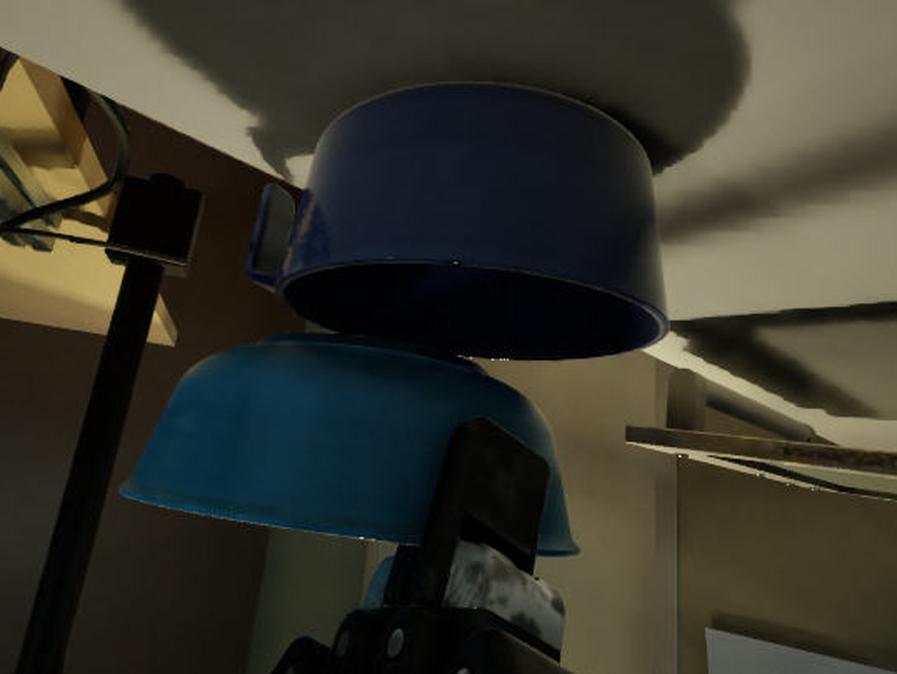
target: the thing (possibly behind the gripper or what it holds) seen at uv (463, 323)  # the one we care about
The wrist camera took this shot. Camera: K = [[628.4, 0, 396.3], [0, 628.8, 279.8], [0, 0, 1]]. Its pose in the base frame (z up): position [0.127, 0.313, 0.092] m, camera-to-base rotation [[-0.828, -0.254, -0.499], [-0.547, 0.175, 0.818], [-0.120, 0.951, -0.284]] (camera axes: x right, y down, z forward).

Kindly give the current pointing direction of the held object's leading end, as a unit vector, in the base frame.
[-0.03, 0.02, -1.00]
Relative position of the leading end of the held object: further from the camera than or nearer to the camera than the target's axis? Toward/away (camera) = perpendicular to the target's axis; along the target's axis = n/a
further
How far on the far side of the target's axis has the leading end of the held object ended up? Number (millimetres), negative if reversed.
5.1
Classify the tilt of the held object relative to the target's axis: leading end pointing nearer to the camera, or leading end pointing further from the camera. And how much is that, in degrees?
2 degrees further
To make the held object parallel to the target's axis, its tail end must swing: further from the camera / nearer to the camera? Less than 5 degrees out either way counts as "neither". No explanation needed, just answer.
neither
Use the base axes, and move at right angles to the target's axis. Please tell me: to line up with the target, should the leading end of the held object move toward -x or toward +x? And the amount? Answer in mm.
17.5 mm -x
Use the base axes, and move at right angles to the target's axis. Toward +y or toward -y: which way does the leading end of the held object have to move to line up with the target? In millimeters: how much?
18.0 mm -y
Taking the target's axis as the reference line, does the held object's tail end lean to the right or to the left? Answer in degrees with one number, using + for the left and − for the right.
0
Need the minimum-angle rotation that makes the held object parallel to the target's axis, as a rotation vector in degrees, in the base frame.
[-1, -1, 0]
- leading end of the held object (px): (373, 363)
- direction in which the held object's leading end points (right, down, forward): [0.13, -0.94, 0.32]
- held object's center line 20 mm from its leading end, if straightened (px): (363, 433)
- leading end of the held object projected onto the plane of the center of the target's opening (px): (379, 317)
